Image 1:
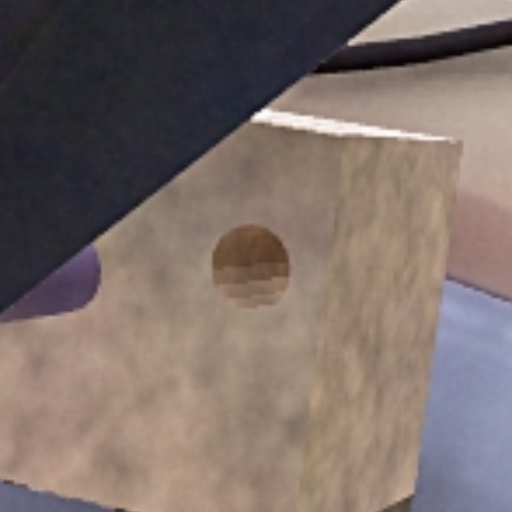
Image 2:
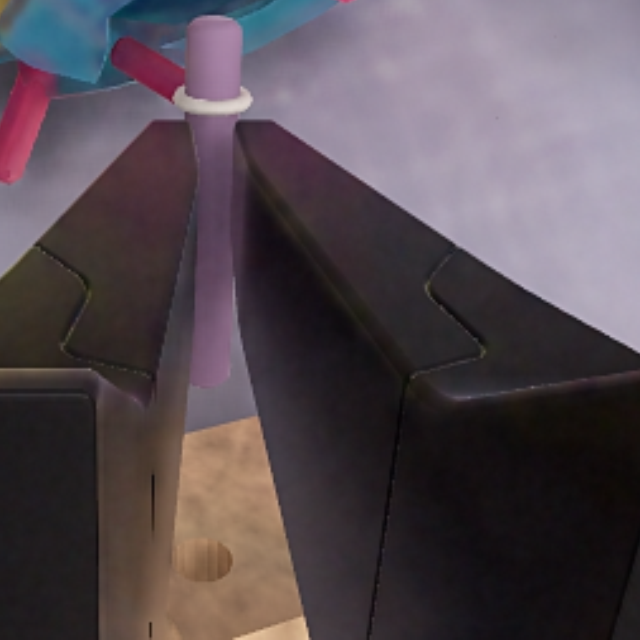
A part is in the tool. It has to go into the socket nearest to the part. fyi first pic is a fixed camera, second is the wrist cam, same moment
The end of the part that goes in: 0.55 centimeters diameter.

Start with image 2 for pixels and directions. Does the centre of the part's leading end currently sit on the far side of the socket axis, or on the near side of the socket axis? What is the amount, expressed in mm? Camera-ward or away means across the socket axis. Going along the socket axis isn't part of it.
2 mm to the near side
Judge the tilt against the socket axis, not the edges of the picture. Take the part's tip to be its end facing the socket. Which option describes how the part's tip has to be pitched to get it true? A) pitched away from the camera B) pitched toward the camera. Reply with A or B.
A
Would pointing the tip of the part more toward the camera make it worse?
Yes
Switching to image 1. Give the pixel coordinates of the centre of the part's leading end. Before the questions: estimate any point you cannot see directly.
(72, 268)
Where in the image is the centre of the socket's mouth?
(250, 268)
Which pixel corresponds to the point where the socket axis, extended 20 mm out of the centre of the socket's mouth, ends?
(113, 284)
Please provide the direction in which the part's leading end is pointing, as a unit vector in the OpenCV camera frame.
[0.33, -0.12, 0.94]
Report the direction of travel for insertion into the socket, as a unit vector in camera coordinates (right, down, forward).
[0.30, -0.10, 0.95]
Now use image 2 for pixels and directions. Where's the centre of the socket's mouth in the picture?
(202, 559)
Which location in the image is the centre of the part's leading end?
(204, 378)
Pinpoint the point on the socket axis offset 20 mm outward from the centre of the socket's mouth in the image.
(203, 416)
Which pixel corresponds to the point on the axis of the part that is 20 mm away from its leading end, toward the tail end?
(209, 208)
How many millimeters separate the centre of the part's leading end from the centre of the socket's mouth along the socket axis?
26 mm
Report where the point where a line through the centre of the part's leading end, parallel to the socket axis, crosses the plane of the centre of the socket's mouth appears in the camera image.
(202, 570)
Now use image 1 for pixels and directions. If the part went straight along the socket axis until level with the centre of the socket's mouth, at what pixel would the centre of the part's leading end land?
(260, 250)
